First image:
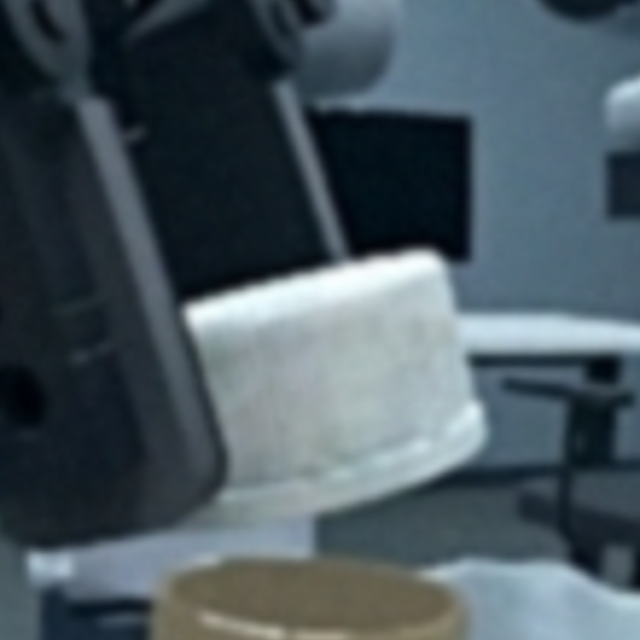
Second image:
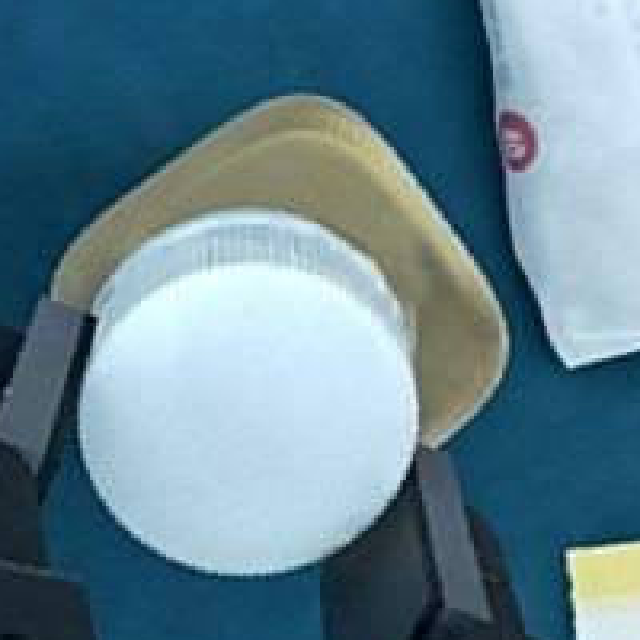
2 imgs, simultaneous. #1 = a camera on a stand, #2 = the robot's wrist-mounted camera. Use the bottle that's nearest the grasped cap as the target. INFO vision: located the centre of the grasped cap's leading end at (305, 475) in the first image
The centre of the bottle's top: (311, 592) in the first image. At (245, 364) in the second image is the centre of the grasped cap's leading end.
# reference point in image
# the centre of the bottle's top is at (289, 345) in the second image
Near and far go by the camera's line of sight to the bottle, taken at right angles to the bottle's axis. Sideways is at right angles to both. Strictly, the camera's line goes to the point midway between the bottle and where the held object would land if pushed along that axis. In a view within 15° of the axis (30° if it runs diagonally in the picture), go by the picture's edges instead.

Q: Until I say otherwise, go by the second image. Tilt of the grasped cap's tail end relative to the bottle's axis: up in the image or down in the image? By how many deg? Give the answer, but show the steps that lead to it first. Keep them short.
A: Leading end at (245, 364)
10 mm back along its center line: (247, 397)
If it were straight, that would be at (245, 373)
The difference has a component of 24.3 px down in the image
At about 9.04 px/mm, that's 24.3 / 9.04 = 2.7 mm
Its tail end leans asin(2.7 / 10) = 16° that way, so its leading end points up in the image
Answer: 16° down

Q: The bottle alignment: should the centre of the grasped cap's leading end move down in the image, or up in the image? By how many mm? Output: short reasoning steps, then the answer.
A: Leading end at (245, 364), bottle at (289, 345)
Gap along the axis ≈ 10.7 mm
Pushed straight on, it lands at (245, 356)
Its miss has a component of 11.1 px down in the image
Scale that way ≈ 8.09 px/mm
Offset = 11.1 / 8.09 = 1.4 mm
Answer: 1.4 mm up
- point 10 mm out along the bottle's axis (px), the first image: (320, 492)
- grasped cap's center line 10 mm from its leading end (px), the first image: (285, 379)
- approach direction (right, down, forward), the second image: [-0.05, -0.01, 1.00]
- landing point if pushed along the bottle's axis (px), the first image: (297, 578)
